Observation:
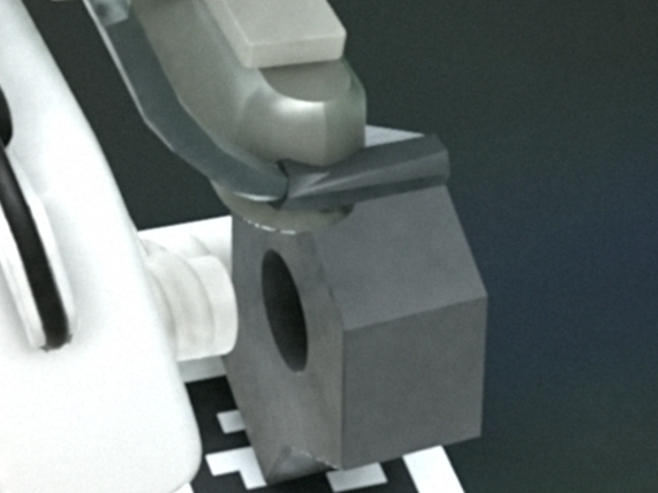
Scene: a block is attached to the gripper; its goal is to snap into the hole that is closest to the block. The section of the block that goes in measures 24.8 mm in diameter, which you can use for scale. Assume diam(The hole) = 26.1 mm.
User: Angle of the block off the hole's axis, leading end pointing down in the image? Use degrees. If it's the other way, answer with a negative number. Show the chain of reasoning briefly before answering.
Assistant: Leading end at (219, 304)
10 mm back along its center line: (173, 311)
If it were straight, that would be at (173, 315)
The difference has a component of 3.8 px up in the image
At about 4.97 px/mm, that's 3.8 / 4.97 = 0.8 mm
Its back end leans asin(0.8 / 10) = 5° that way, so its leading end points down in the image
Answer: 5
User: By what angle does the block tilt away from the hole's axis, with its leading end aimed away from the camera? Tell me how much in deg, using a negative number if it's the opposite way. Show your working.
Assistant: Leading end at (219, 304)
10 mm back along its center line: (173, 311)
If it were straight, that would be at (173, 315)
The difference has a component of 1.0 px towards the camera
At about 1.28 px/mm, that's 1.0 / 1.28 = 0.8 mm
Its back end leans asin(0.8 / 10) = 5° that way, so its leading end points away from the camera
Answer: 5
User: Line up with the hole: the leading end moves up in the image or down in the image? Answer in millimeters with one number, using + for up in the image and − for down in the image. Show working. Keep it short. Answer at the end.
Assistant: Leading end at (219, 304), hole at (284, 311)
Gap along the axis ≈ 12.9 mm
Pushed straight in, it lands at (279, 289)
Its miss has a component of 22.3 px up in the image
Scale that way ≈ 4.91 px/mm
Offset = 22.3 / 4.91 = 4.5 mm
Answer: -4.5
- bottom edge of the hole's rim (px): (299, 373)
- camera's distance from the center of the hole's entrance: 67.1 cm
